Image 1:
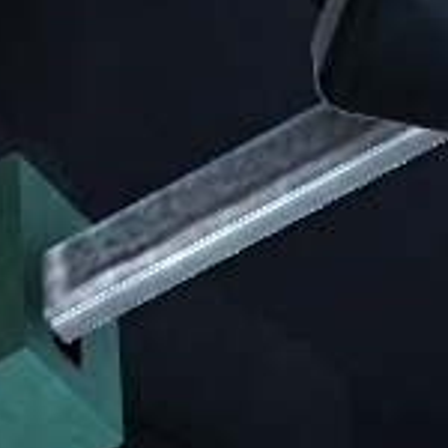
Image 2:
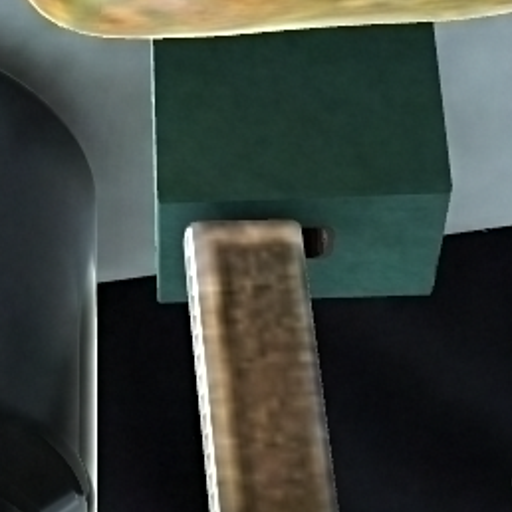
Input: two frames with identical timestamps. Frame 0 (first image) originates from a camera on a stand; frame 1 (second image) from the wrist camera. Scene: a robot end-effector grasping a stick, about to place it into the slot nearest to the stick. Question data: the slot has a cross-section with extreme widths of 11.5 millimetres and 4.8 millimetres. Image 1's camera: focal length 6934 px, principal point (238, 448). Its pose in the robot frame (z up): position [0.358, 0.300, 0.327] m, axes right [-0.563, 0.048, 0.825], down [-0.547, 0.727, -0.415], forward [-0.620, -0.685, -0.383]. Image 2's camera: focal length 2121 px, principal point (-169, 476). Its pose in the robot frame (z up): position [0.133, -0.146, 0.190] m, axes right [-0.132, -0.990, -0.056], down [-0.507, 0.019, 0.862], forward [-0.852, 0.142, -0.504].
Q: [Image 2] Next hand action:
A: Tilt the stick's tail end 2.8° left, pivoting on its leading end. Roll it 4.5° counterclockwise, as seen from its tail end. Move the stick 2.0 mm right and 4.4 mm to the far side. Then slide it straight in.

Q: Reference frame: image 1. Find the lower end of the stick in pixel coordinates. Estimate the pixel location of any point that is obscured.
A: (50, 300)

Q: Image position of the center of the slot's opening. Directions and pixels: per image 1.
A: (65, 313)

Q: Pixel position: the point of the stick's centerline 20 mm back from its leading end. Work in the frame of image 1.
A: (228, 204)

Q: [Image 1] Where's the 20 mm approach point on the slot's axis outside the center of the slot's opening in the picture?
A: (240, 223)

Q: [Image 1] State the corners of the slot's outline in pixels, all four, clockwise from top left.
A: (48, 256), (77, 284), (81, 371), (52, 343)

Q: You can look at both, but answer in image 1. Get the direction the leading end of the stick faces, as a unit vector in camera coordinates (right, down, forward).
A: [-0.84, 0.44, 0.33]

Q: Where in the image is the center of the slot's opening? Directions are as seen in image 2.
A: (263, 244)

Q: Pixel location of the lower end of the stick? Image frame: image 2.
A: (240, 228)

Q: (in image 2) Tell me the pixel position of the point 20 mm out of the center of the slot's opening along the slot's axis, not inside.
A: (274, 424)

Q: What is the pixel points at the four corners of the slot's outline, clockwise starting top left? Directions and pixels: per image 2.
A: (201, 231), (327, 226), (324, 257), (200, 261)

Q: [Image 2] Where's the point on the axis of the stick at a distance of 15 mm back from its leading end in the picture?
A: (256, 366)

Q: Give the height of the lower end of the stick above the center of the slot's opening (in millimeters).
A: 1.2

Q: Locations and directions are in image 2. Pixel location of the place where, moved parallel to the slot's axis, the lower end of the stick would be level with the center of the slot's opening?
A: (240, 218)

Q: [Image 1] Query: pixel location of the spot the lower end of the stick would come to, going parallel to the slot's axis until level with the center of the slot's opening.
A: (39, 305)
